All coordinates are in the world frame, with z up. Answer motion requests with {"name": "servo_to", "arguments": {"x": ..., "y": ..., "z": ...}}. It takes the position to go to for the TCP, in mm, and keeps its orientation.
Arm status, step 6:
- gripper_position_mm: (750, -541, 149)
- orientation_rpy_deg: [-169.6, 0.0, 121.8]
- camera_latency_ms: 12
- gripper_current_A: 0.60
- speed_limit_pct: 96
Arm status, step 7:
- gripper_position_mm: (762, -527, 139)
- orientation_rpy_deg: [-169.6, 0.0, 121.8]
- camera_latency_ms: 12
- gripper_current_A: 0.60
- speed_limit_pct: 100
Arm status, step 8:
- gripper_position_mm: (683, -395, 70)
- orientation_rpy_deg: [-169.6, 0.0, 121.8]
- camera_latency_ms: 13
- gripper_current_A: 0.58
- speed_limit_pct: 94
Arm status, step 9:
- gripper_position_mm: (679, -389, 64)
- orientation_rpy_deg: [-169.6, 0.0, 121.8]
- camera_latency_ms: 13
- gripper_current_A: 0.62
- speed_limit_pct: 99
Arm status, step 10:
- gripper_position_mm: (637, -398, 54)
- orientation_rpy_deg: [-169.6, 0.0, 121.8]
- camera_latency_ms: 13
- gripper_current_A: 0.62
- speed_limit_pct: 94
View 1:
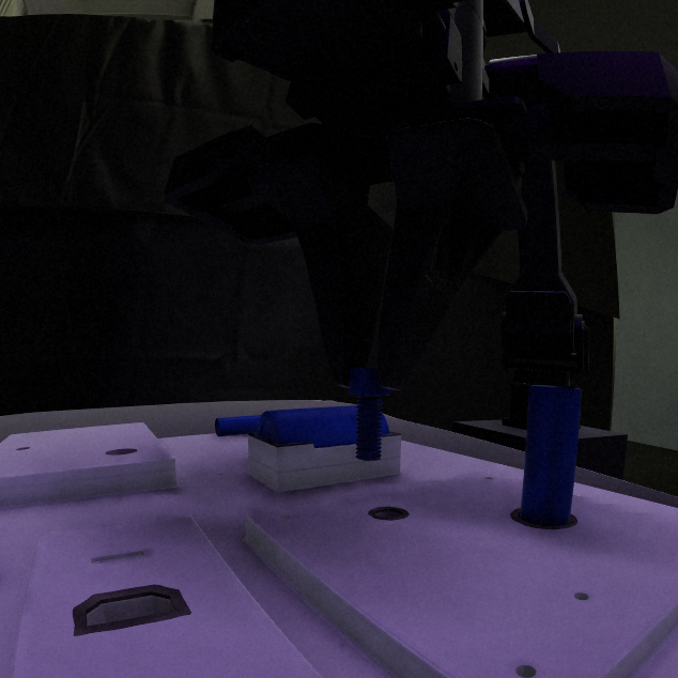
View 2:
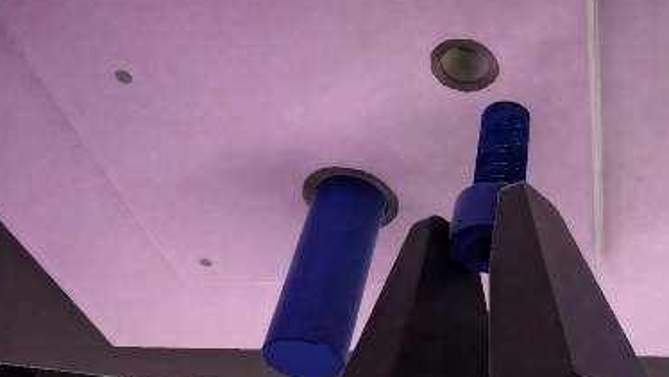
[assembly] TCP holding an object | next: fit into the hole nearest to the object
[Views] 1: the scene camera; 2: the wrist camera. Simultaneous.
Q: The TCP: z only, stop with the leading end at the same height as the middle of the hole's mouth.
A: {"name": "servo_to", "arguments": {"x": 637, "y": -398, "z": 38}}
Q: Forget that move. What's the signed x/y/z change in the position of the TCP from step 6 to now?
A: (-113, 143, -95)
